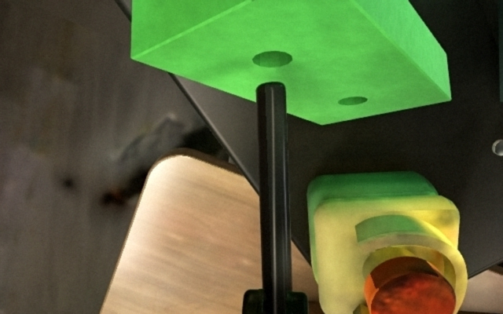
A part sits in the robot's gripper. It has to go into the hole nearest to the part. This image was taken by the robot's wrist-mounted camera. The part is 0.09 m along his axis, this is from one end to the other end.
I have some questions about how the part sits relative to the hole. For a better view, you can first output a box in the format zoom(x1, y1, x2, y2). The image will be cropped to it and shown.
zoom(140, 0, 360, 220)
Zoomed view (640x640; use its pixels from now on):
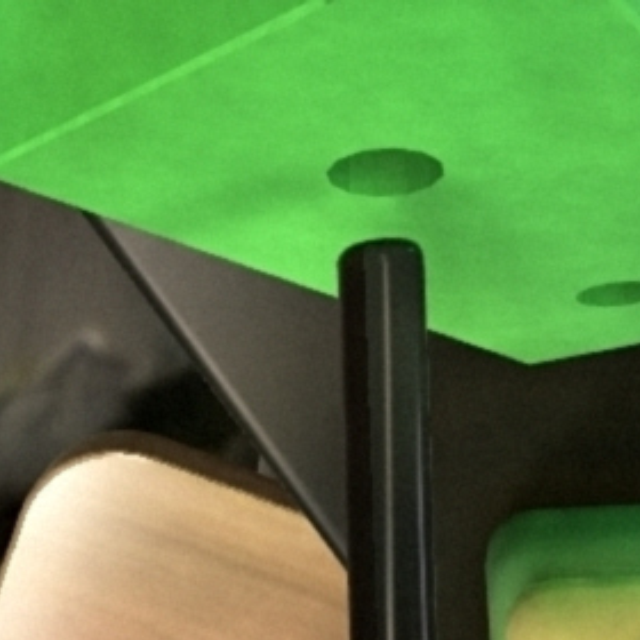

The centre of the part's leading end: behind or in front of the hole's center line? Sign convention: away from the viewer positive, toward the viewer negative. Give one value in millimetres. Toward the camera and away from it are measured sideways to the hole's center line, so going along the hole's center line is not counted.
-2.9

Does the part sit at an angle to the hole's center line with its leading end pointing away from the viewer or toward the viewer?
Toward

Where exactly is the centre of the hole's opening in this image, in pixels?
(385, 173)

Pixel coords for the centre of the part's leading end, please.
(380, 241)

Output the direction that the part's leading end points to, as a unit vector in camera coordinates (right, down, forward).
[-0.04, -1.00, -0.01]

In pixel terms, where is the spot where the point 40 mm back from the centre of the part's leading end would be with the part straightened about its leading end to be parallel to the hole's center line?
(393, 607)

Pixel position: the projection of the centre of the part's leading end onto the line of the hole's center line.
(388, 250)

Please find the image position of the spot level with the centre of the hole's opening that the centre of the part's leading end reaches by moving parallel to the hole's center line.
(378, 163)
